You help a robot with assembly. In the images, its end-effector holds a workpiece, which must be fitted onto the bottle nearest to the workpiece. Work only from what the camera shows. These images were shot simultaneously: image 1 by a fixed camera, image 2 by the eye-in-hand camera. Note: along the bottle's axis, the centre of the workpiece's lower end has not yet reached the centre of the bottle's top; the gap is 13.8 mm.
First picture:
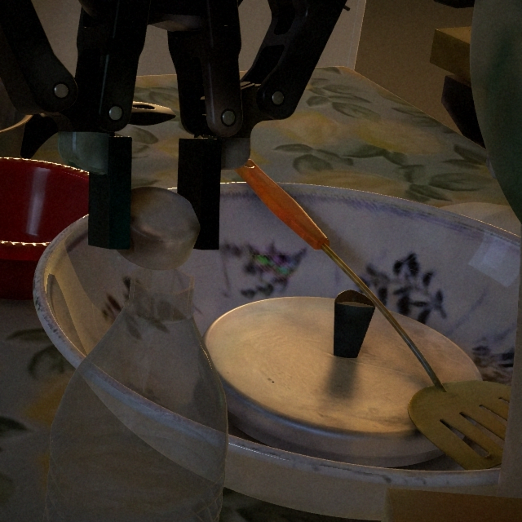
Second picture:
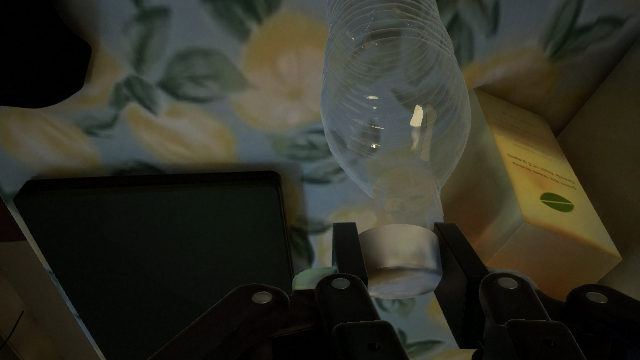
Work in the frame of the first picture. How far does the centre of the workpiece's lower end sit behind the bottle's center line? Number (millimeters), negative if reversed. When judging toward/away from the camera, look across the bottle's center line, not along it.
-2
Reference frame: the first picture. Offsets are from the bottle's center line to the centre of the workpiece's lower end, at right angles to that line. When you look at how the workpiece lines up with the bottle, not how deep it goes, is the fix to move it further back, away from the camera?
Yes
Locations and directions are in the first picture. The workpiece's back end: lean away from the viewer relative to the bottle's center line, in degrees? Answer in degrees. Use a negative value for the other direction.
-16
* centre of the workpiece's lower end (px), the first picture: [149, 243]
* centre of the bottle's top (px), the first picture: [162, 279]
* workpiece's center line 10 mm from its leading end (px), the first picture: [157, 221]
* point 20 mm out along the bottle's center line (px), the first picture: [169, 225]
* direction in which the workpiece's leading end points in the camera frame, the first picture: [-0.30, 0.72, 0.63]
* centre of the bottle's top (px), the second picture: [409, 214]
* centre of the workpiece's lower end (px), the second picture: [394, 242]
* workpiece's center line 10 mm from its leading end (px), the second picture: [396, 272]
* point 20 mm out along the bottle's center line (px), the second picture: [415, 259]
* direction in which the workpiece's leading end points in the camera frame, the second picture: [-0.01, -0.85, 0.53]
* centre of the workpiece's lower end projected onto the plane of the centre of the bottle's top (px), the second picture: [391, 213]
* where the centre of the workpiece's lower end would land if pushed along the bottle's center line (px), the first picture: [145, 279]
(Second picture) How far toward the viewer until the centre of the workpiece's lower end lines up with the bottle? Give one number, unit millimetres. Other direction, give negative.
-2
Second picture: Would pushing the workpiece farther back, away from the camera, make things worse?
No
